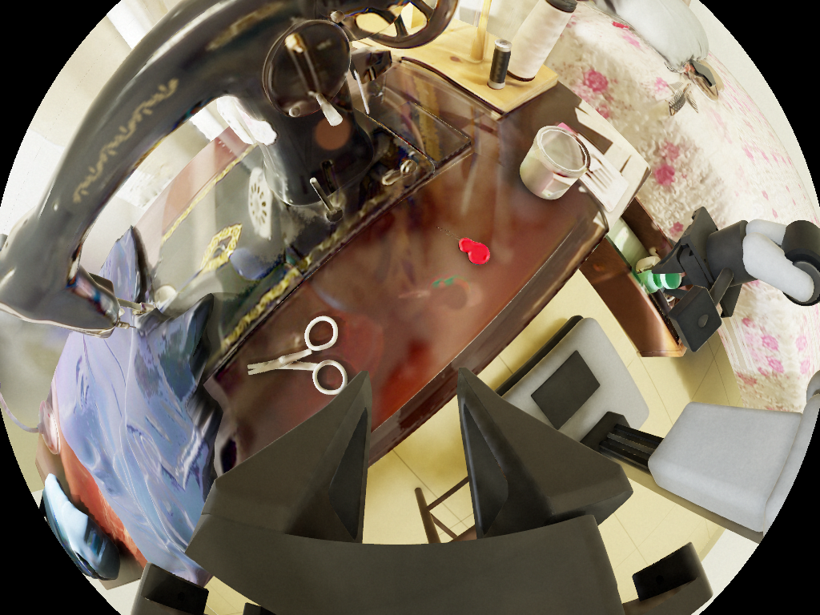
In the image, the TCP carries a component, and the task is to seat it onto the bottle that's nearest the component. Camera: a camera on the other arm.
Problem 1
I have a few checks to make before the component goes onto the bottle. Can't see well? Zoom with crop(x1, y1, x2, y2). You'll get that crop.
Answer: crop(630, 220, 730, 320)
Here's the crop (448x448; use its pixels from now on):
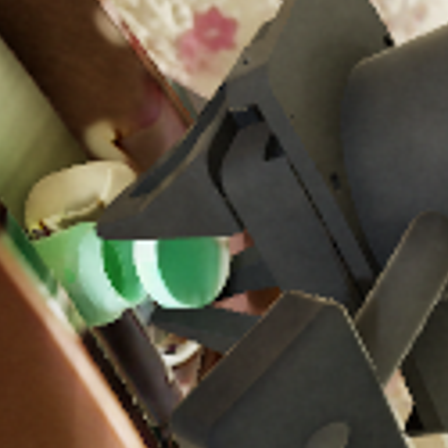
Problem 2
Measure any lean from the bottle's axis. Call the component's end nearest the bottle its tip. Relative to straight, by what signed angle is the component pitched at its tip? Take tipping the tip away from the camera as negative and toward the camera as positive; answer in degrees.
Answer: -15°
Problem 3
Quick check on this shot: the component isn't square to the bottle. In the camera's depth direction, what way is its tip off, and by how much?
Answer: Away from the camera, 15°
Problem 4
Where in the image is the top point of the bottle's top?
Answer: (114, 219)
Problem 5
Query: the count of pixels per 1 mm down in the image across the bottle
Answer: 3.5
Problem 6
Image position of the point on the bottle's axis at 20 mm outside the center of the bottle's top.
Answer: (174, 246)
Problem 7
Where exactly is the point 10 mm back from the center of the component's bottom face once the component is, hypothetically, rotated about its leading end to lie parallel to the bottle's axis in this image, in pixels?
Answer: (196, 245)
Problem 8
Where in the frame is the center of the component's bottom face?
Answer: (171, 253)
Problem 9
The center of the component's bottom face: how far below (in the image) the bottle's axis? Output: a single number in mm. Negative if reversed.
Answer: 1.5
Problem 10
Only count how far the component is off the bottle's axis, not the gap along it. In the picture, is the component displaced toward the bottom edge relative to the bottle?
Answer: Yes
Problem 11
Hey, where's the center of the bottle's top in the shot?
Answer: (127, 262)
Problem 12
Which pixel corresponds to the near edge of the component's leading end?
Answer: (134, 263)
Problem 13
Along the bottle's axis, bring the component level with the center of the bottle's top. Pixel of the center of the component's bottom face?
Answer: (130, 267)
